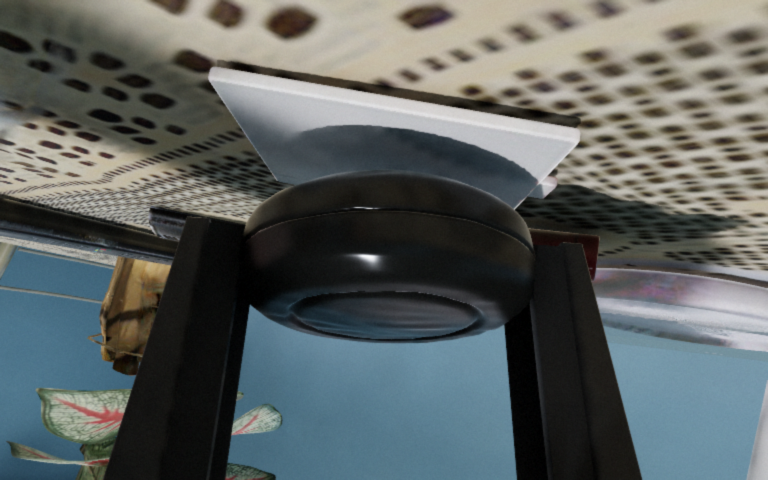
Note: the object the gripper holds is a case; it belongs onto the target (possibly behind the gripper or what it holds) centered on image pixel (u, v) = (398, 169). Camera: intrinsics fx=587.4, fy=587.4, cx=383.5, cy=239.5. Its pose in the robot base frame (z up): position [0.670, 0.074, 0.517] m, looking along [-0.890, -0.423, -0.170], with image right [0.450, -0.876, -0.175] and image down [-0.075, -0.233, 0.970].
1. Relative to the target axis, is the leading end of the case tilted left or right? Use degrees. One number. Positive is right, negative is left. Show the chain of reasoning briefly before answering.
Leading end at (387, 219)
20 mm back along its center line: (385, 304)
If it were straight, that would be at (371, 306)
The difference has a component of 12.6 px right
At about 4.57 px/mm, that's 12.6 / 4.57 = 2.8 mm
Its rear end leans asin(2.8 / 20) = 8° that way, so its leading end points left
So: -8

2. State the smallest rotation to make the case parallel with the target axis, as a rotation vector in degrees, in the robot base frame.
[-2, -14, 0]

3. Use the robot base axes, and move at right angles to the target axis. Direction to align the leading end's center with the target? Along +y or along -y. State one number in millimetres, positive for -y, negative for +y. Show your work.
Move right ≈ 0.3 mm, along [0.43, -0.90, 0.00]
Move to the far side ≈ 0.8 mm, along [-0.90, -0.43, 0.00]
y: 0.3 × -0.9 + 0.8 × -0.43 = -0.6 mm
So: +0.6

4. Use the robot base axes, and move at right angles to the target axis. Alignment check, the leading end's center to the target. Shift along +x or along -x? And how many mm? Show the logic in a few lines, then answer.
Move right ≈ 0.3 mm, along [0.43, -0.90, 0.00]
Move to the far side ≈ 0.8 mm, along [-0.90, -0.43, 0.00]
x: 0.3 × 0.43 + 0.8 × -0.9 = -0.6 mm
So: -x, 0.6 mm

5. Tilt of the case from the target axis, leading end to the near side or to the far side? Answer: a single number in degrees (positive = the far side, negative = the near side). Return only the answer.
+12

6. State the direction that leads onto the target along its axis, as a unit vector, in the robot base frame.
[0.00, 0.00, -1.00]

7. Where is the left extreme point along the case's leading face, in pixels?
(271, 213)

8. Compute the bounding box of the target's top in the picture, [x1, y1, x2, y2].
[203, 77, 606, 224]

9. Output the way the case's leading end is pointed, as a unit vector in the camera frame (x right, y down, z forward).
[0.03, -0.93, 0.37]

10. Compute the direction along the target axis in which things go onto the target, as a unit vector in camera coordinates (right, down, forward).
[0.18, -0.97, 0.17]

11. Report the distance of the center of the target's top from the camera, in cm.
13.8 cm

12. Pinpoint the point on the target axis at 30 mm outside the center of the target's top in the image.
(375, 296)

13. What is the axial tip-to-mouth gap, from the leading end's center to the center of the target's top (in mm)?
12.4 mm

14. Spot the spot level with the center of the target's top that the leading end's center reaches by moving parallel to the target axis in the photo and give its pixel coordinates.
(397, 167)
